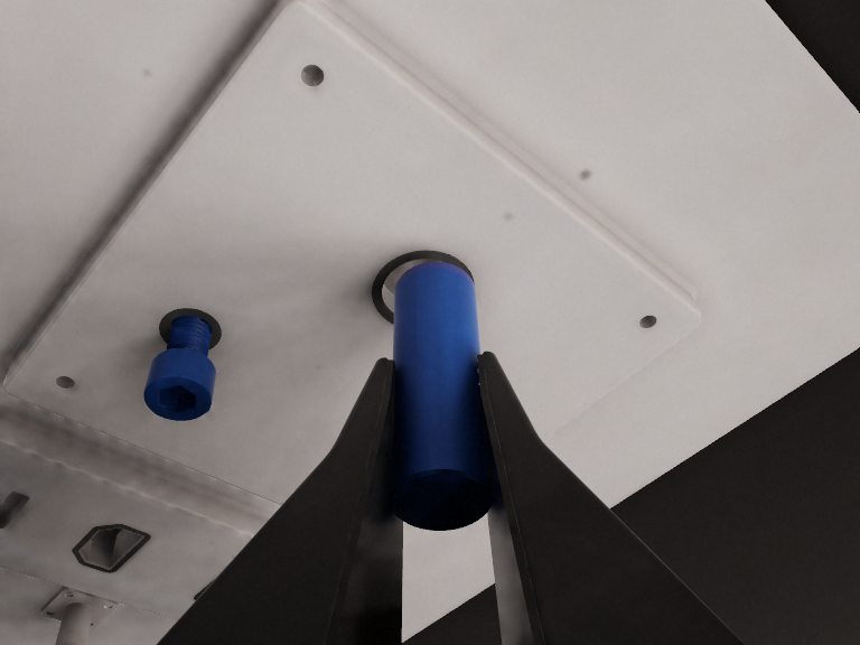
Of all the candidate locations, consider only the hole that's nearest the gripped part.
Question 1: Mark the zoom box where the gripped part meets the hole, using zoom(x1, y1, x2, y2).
zoom(200, 160, 580, 540)
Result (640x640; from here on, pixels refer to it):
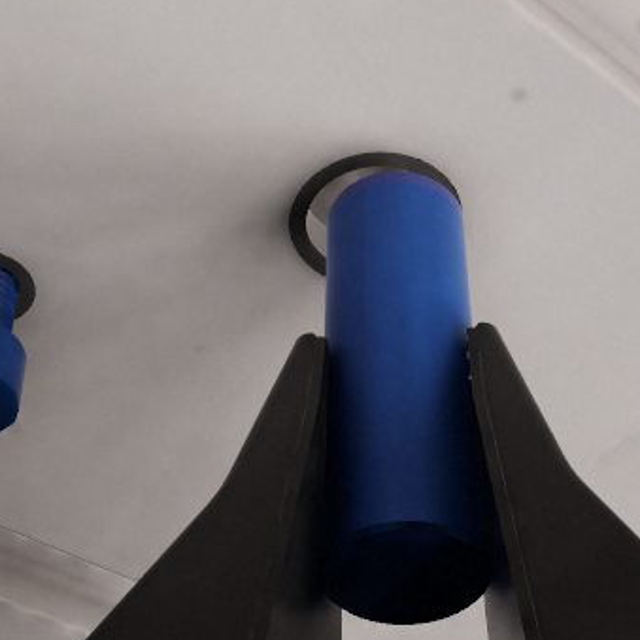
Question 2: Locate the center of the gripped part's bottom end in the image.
x=395, y=222
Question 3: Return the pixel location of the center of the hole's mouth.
x=376, y=222
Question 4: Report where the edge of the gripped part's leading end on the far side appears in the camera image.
x=401, y=271
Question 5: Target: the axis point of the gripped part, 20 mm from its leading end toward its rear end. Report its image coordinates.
x=399, y=345
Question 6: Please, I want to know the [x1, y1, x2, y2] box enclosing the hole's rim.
[306, 166, 445, 274]
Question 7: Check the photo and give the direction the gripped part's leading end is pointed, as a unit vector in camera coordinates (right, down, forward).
[-0.01, -0.68, 0.73]
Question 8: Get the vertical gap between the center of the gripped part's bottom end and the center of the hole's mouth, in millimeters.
6.2
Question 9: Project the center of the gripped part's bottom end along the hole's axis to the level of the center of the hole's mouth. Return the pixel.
x=390, y=188
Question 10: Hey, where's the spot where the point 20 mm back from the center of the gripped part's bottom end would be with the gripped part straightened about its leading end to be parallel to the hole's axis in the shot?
x=412, y=342
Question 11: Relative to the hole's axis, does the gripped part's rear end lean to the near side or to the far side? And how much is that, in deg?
1 deg to the far side
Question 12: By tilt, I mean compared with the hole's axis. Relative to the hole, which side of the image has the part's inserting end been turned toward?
Right
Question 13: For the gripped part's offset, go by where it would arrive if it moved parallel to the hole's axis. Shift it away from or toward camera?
Away
